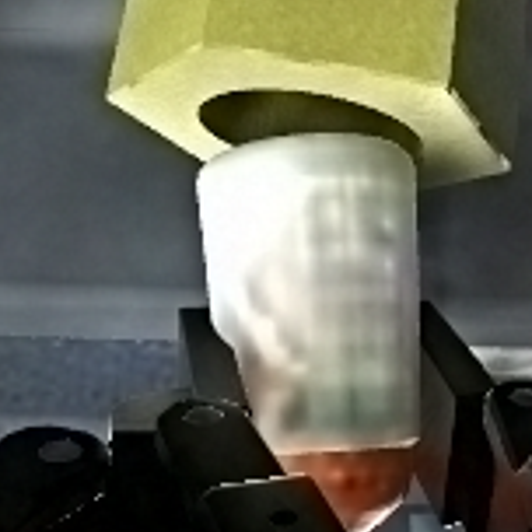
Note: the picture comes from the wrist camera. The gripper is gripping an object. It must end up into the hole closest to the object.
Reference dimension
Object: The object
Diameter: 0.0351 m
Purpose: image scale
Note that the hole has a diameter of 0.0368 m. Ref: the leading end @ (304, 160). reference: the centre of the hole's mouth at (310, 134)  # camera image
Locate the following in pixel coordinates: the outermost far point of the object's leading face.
(299, 187)
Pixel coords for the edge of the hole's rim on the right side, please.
(422, 154)
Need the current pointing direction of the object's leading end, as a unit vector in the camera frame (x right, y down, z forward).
[-0.03, -0.98, 0.17]
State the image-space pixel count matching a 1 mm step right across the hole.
6.2
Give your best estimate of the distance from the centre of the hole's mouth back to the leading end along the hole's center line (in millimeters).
4 mm
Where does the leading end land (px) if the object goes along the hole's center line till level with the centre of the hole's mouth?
(308, 138)
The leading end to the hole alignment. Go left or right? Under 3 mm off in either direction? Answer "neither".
neither
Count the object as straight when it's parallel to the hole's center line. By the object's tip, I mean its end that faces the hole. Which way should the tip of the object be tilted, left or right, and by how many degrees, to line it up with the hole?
Right, 14 degrees
